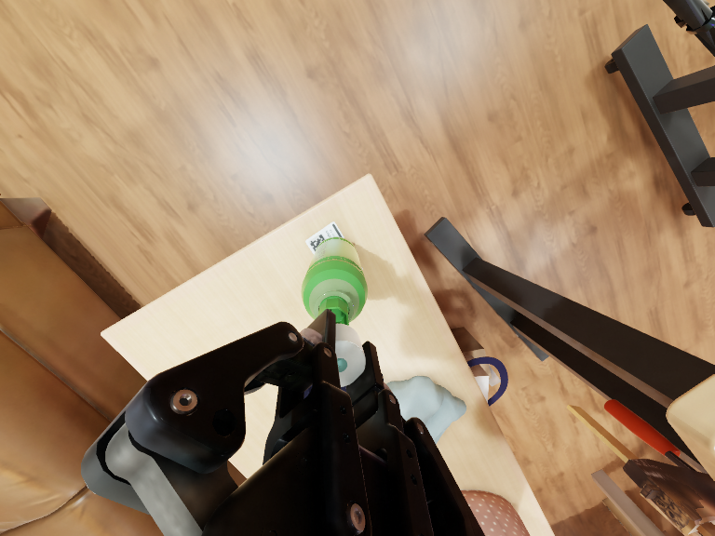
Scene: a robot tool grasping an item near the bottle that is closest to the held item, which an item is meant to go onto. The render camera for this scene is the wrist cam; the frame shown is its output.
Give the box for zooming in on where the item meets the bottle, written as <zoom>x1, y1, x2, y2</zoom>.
<zoom>280, 290, 390, 400</zoom>
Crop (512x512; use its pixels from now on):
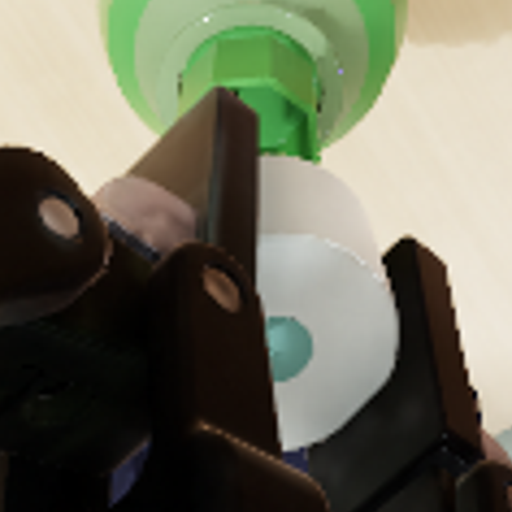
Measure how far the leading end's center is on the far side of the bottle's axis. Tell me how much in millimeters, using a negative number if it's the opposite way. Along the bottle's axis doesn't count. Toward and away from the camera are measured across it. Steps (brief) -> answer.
Leading end at [263, 253], bottle at [248, 142]
Gap along the axis ≈ 35.3 mm
Pushed straight on, it lands at [264, 129]
Its miss has a component of 13.7 px towards the camera
Scale that way ≈ 5.52 px/mm
Offset = 13.7 / 5.52 = 2.5 mm
Answer: -2.5
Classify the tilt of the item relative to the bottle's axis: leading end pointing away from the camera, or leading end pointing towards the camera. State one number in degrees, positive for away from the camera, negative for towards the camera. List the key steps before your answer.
If it were straight, the item would be seen about 33° from end-on
It's seen about 32° from end-on
Its back end leans 33 - 32 = 1° towards the camera, so its leading end points away from the camera
Answer: 1
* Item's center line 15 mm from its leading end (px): [271, 320]
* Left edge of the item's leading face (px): [149, 257]
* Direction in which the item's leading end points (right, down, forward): [-0.15, -0.26, 0.95]
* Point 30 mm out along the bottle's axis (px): [244, 246]
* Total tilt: 5 degrees
